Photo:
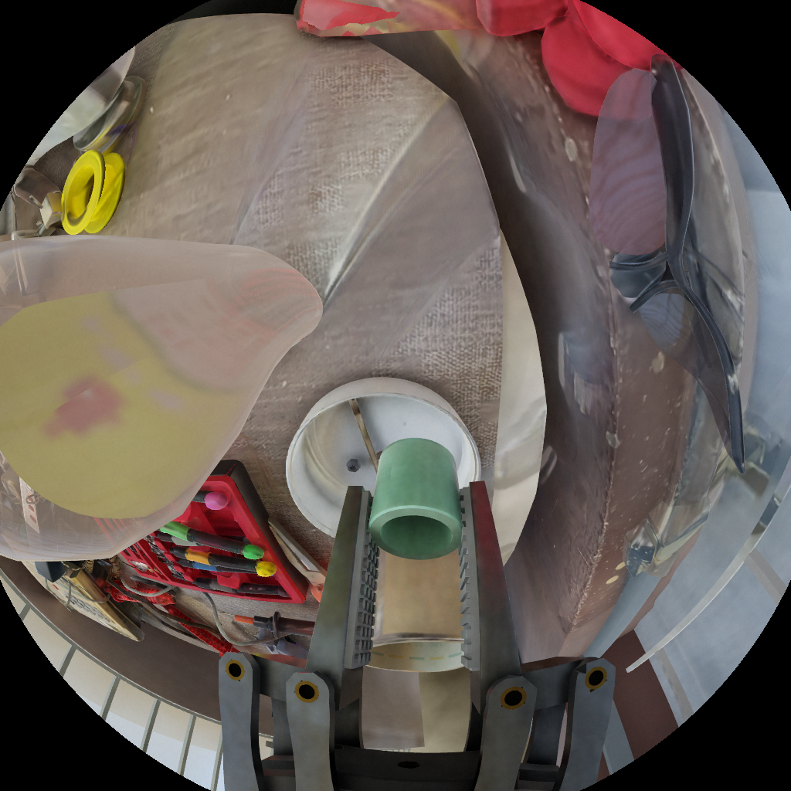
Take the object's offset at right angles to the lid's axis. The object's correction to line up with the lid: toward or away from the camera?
Away
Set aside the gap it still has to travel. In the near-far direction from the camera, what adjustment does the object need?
Move it farther from the camera.
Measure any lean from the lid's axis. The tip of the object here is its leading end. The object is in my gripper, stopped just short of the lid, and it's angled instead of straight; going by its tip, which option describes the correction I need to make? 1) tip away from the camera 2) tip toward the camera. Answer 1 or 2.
1
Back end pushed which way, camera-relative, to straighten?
Toward the camera.
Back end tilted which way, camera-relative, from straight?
Away from the camera.
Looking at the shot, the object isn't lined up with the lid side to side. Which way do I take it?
Left
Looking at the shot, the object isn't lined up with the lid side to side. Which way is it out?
Right
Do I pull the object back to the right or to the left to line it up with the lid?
left
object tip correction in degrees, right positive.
-6
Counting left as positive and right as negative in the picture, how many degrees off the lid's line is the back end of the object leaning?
6°
